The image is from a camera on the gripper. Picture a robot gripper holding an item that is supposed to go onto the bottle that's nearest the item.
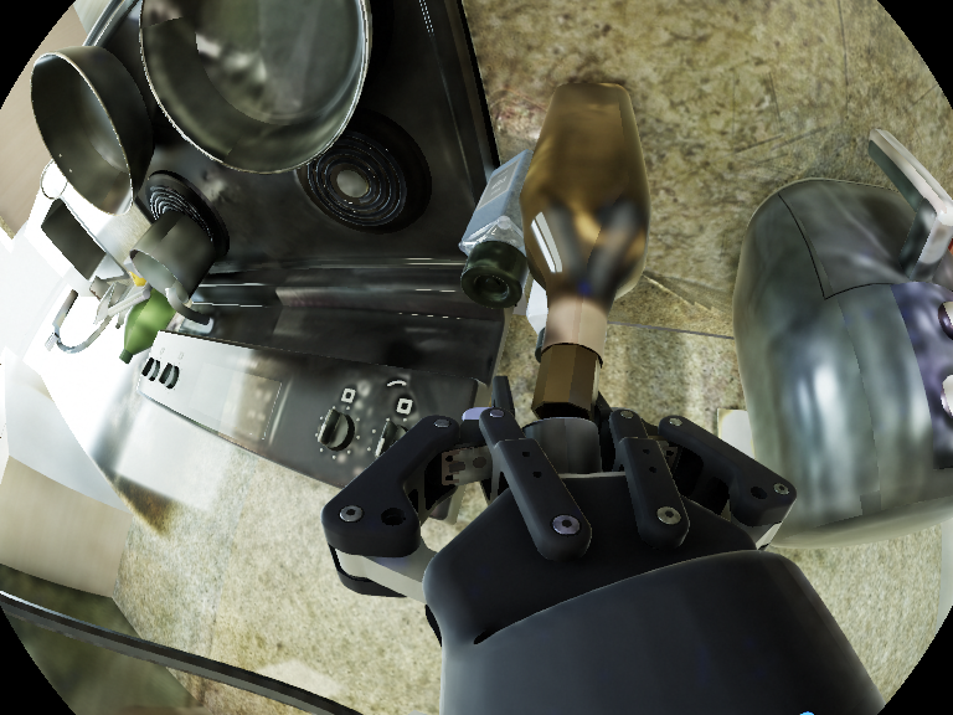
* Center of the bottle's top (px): [562, 415]
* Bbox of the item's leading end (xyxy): [516, 415, 597, 443]
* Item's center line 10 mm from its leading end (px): [558, 456]
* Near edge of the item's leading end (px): [559, 415]
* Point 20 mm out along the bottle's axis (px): [553, 463]
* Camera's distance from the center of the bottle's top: 14.7 cm
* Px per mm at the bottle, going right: 2.5
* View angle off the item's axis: 71°
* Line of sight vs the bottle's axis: 67°
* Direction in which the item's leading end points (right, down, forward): [0.02, -0.86, 0.52]
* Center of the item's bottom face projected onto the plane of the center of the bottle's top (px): [560, 412]
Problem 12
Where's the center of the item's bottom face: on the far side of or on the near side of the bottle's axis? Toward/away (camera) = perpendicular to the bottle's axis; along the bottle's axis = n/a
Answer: Near side
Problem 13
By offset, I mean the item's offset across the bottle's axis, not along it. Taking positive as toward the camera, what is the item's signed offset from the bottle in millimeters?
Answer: +3.0 mm
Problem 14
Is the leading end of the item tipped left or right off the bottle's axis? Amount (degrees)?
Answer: 14° left
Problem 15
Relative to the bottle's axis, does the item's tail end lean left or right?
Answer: Right
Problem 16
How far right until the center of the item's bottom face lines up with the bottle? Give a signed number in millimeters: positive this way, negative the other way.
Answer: 1.1
